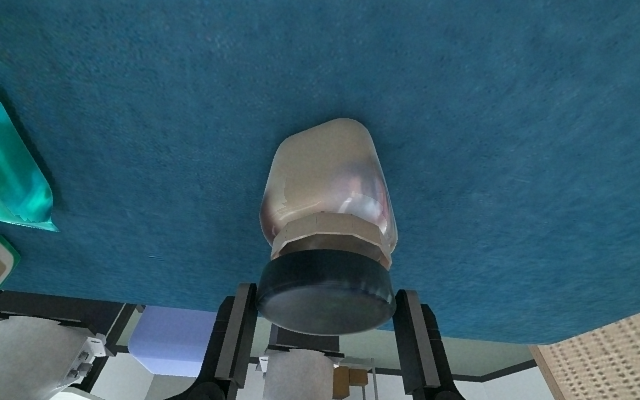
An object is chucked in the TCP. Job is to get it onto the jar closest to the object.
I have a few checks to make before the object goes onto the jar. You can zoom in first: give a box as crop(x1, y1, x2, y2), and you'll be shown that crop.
crop(260, 170, 470, 380)
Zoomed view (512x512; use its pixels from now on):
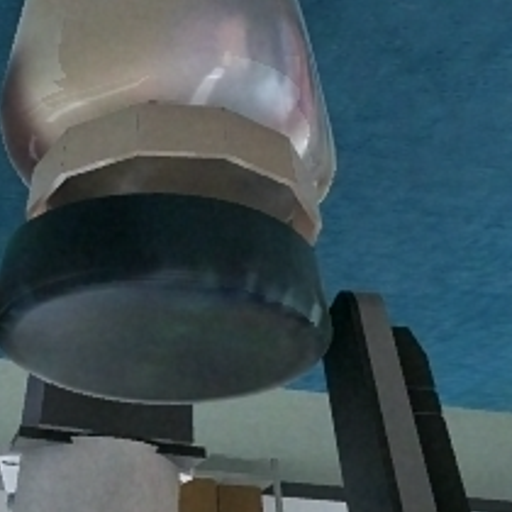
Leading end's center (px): (159, 283)
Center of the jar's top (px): (172, 239)
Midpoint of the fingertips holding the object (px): (163, 303)
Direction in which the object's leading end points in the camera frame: [0.03, -0.72, 0.70]
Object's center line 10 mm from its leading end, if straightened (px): (159, 331)
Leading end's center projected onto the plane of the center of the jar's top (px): (159, 252)
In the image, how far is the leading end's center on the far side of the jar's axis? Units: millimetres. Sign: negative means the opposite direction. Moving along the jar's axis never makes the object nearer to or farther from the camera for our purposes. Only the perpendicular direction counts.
5.2
